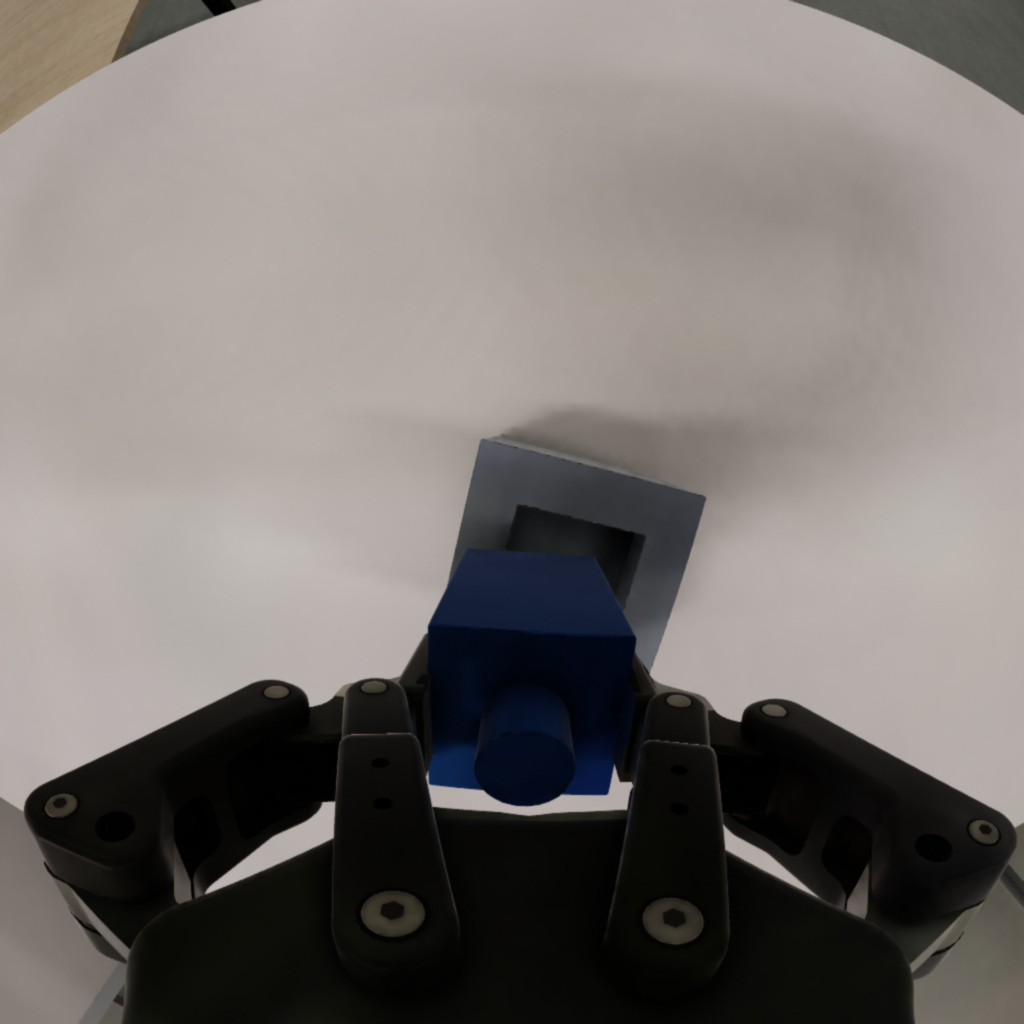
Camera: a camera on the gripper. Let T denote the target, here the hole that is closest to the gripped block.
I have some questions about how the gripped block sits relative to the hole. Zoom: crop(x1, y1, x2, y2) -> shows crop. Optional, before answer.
crop(300, 430, 770, 900)
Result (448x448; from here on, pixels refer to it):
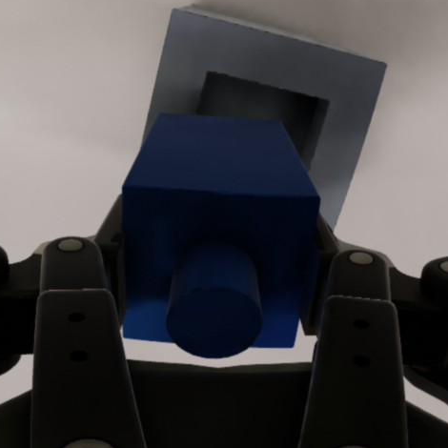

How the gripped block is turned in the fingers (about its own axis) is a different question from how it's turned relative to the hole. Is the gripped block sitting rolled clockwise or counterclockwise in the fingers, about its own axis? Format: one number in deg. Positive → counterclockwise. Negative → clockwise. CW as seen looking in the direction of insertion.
-1

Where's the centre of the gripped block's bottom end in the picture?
[215, 174]

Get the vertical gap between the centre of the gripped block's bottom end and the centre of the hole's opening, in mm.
20.0

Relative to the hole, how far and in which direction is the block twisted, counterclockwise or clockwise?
It's twisted 10° counterclockwise.

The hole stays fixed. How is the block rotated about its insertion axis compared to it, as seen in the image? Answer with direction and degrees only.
counterclockwise 10 degrees

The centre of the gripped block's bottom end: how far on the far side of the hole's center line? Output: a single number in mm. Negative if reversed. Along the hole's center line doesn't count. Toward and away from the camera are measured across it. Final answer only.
3.0

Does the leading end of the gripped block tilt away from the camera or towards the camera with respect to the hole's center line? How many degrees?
0 degrees

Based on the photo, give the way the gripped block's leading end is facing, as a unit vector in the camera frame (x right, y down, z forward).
[0.03, -0.16, 0.99]

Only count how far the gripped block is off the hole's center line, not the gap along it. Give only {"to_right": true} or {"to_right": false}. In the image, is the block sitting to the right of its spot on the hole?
{"to_right": false}

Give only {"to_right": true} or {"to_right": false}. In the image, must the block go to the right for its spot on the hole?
{"to_right": true}

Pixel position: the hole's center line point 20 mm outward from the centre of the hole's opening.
[257, 161]

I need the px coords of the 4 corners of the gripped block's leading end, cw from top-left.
[158, 112], [281, 120], [268, 230], [153, 223]

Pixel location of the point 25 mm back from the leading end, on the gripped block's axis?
[215, 201]
